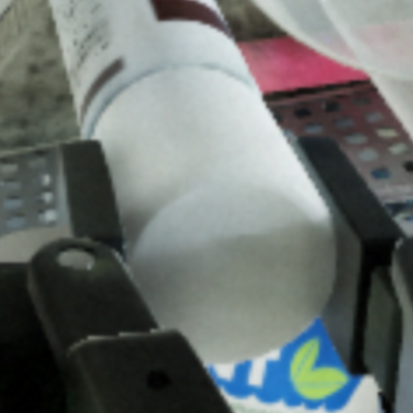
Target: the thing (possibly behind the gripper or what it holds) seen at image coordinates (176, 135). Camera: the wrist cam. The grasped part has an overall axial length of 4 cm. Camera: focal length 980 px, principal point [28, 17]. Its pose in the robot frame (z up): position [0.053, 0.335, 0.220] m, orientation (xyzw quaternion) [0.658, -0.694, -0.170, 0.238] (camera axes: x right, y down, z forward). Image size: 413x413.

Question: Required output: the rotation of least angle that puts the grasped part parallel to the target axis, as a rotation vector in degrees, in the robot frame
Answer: [5, -16, 0]

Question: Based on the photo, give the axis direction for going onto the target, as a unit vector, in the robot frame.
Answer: [0.00, 0.00, -1.00]

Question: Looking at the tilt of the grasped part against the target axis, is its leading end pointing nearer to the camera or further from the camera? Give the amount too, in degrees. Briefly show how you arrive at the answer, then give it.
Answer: If it were straight, the grasped part would be seen about 44° from end-on
It's seen about 27° from end-on
Its rear end leans 44 - 27 = 17° nearer to the camera, so its leading end points further from the camera
Answer: Further, 17°

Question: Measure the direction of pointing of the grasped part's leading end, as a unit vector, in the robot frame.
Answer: [-0.28, -0.09, -0.96]

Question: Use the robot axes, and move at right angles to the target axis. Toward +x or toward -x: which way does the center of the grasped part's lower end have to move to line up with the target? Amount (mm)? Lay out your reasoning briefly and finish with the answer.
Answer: Move to the right ≈ 0.0 mm, along [0.32, -0.95, 0.00]
Move further from the camera ≈ 0.1 mm, along [-0.95, -0.32, 0.00]
x: 0.0 × 0.32 + 0.1 × -0.95 = -0.1 mm
Answer: -x, 0.1 mm
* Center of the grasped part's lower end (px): [182, 154]
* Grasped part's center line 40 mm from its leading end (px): [226, 273]
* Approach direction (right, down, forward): [-0.11, -0.55, 0.83]
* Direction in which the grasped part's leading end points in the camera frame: [-0.01, -0.30, 0.96]
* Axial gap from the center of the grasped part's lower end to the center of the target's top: 5.4 mm
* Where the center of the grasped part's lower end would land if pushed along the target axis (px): [176, 135]
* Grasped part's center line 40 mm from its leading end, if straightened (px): [246, 331]
